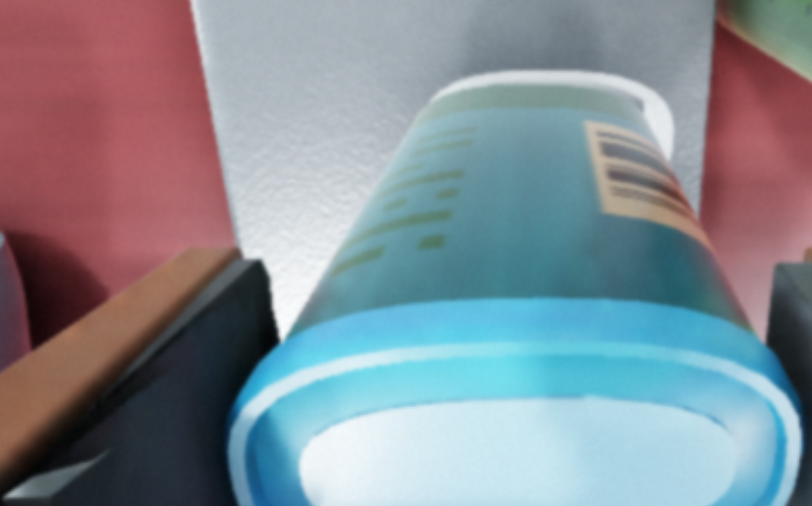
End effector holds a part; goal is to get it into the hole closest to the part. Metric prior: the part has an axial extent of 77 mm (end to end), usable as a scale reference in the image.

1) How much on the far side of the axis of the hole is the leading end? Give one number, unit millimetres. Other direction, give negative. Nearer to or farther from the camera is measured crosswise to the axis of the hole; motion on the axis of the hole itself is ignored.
-4
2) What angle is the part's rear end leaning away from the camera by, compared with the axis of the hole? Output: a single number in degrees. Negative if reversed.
0
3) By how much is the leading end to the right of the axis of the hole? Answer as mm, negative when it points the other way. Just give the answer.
-3
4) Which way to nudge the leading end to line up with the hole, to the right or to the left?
Right
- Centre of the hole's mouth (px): (548, 139)
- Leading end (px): (532, 148)
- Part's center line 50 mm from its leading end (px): (528, 290)
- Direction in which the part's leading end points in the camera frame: [-0.07, -0.39, 0.92]
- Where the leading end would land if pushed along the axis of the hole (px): (534, 121)
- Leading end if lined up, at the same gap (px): (549, 168)
